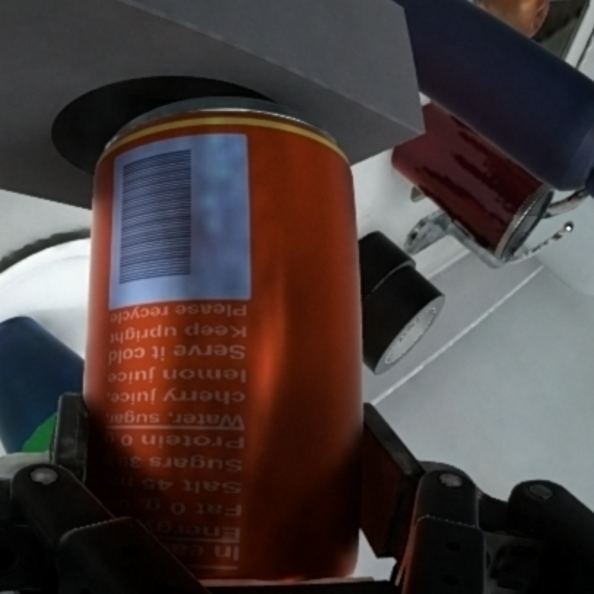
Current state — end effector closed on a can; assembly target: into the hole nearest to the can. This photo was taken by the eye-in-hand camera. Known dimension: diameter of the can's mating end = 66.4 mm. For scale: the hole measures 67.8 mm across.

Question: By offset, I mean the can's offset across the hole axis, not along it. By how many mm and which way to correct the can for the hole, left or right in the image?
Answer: 12.9 mm left
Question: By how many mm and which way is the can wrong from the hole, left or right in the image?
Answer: 12.9 mm right
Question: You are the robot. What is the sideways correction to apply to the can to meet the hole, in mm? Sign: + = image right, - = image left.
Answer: -12.9 mm
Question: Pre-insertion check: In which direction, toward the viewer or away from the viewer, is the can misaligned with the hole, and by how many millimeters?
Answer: Toward the viewer, 7.8 mm
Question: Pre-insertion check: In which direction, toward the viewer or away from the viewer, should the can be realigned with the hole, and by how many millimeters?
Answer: Away from the viewer, 7.8 mm
